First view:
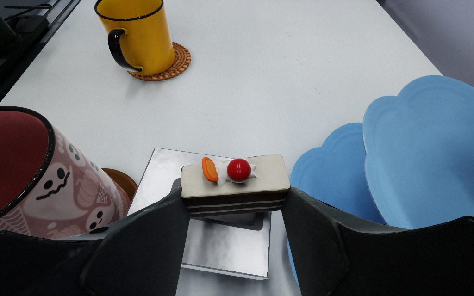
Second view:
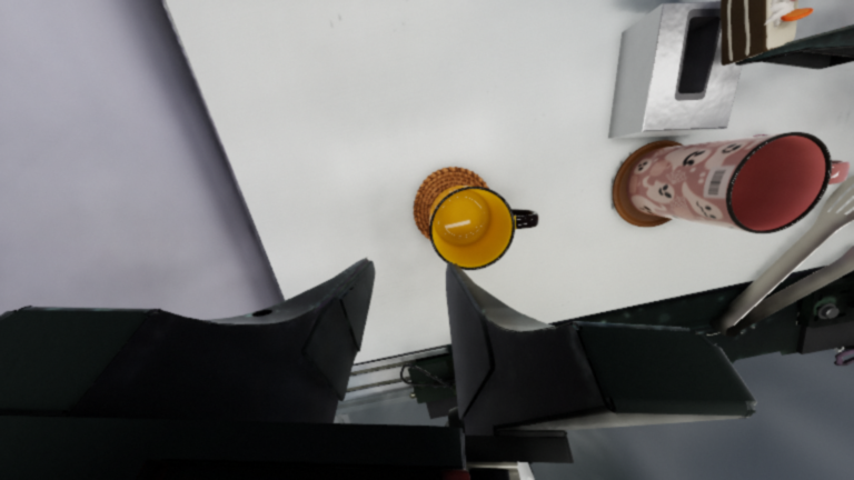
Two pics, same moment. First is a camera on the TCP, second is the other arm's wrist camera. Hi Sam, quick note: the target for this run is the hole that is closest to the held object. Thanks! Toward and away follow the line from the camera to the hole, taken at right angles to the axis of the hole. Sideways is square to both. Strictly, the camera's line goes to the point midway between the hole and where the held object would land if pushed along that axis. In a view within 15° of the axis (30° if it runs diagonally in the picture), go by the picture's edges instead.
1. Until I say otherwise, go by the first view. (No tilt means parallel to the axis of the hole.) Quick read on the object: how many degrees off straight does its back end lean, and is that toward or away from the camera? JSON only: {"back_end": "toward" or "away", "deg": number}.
{"back_end": "away", "deg": 3}

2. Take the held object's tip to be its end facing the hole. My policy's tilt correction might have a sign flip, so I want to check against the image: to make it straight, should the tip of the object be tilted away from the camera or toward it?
The tip should be tilted away from the camera.

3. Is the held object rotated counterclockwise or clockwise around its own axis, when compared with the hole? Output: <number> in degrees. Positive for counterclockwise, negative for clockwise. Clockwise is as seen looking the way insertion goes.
14

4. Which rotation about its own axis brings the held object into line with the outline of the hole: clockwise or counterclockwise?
clockwise

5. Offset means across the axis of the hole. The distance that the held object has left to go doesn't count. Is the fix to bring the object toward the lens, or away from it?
Away from the lens, 6.5 mm.
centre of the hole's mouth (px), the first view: (216, 201)
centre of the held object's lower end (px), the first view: (234, 198)
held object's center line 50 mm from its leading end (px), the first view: (234, 162)
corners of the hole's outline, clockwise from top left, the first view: (181, 179), (258, 190), (254, 226), (171, 213)
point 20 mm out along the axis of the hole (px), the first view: (214, 193)
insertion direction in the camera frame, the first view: [-0.03, 0.55, 0.84]
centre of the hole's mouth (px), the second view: (698, 56)
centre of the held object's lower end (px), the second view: (733, 24)
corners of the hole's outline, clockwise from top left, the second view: (690, 17), (721, 15), (704, 92), (676, 93)
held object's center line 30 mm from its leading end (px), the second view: (775, 4)
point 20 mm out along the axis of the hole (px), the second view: (720, 46)
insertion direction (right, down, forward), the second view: [-0.02, -0.25, 0.97]
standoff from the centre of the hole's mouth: 24.7 mm
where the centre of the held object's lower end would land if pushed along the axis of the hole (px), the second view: (704, 38)
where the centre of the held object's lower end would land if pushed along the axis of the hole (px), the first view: (233, 208)

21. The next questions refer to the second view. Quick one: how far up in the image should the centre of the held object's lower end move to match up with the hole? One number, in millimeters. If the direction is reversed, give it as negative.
-13.2

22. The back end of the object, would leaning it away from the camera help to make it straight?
Yes

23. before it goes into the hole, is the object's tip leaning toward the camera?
no
